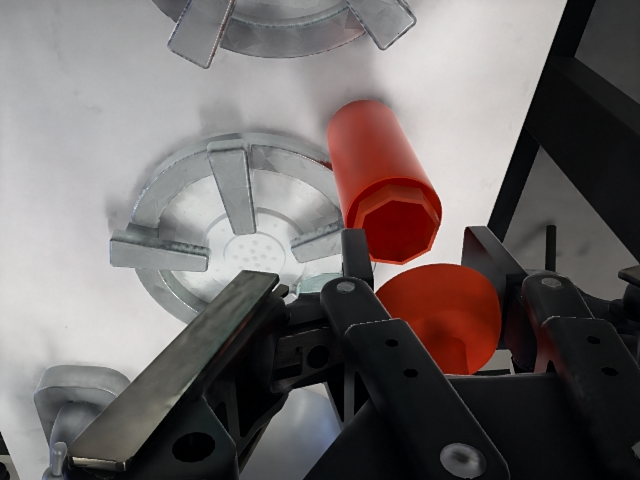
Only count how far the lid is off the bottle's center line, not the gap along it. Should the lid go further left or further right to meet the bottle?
left

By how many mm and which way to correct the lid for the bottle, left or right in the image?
3.5 mm left

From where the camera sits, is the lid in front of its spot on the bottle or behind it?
in front
